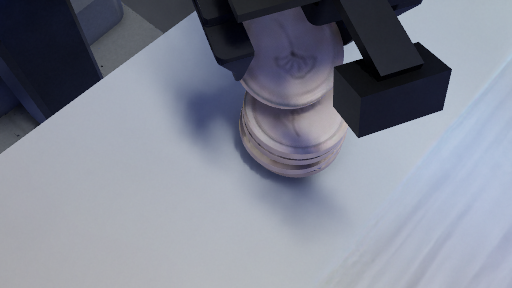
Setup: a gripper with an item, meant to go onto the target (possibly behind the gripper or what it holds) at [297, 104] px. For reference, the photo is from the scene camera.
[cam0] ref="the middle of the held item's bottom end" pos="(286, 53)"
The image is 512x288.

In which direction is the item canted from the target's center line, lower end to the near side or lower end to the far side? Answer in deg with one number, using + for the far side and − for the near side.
+20

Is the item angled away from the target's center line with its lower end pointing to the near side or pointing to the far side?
far side

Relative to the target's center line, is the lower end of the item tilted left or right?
left

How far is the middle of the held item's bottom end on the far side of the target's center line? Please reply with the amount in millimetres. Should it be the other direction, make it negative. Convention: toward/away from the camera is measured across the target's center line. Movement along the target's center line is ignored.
+24.9

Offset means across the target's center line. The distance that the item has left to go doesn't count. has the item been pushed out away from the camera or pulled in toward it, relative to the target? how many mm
pushed out away from the camera, 24.9 mm
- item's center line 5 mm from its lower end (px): (288, 51)
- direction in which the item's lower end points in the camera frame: [-0.17, 0.06, 0.98]
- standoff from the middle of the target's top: 23.9 mm
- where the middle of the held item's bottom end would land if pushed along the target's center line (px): (283, 72)
